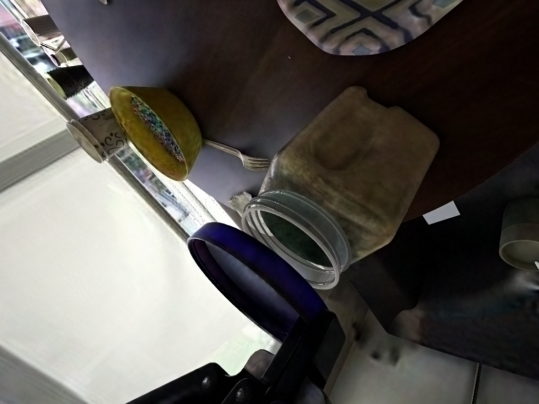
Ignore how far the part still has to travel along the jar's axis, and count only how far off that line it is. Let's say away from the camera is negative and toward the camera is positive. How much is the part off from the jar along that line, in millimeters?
+18.7 mm
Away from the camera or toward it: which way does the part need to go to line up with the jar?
away
